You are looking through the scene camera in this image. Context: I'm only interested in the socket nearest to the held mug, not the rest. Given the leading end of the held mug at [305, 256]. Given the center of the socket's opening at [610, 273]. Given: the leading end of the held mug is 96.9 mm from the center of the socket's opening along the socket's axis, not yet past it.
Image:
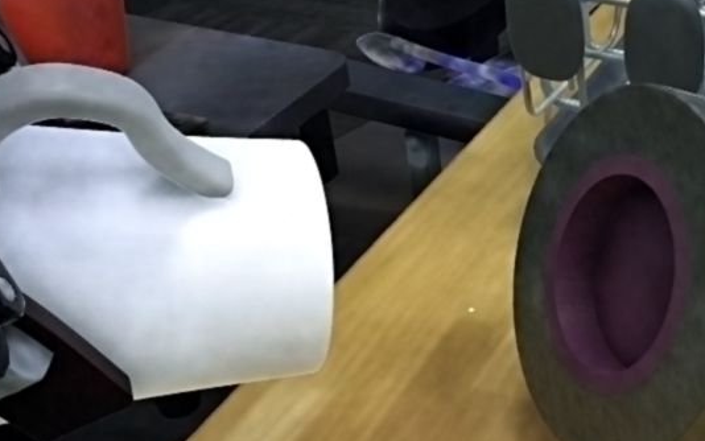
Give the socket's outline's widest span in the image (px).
200 px
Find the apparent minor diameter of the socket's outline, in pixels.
118 px
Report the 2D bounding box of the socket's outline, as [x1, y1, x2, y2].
[554, 173, 674, 373]
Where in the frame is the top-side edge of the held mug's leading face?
[298, 139]
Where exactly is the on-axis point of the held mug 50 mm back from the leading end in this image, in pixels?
[96, 269]
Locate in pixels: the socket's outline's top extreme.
[619, 173]
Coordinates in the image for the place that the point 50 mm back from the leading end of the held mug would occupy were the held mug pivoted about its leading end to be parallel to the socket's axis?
[99, 237]
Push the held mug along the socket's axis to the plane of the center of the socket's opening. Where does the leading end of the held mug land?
[594, 284]
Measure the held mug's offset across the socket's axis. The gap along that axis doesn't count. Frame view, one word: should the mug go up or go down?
up
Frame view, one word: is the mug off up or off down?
down
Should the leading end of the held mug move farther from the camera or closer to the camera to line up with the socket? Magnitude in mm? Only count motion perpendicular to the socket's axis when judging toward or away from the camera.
Closer, 8.0 mm
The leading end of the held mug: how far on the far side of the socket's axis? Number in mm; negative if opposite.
8.0
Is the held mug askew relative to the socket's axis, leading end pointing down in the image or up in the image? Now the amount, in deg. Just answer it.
Up, 9 degrees
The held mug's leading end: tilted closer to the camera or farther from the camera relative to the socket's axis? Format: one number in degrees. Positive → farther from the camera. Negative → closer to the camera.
-6
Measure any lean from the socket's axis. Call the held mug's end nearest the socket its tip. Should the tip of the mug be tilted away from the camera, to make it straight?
Yes
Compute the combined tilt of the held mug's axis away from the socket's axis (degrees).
11 degrees
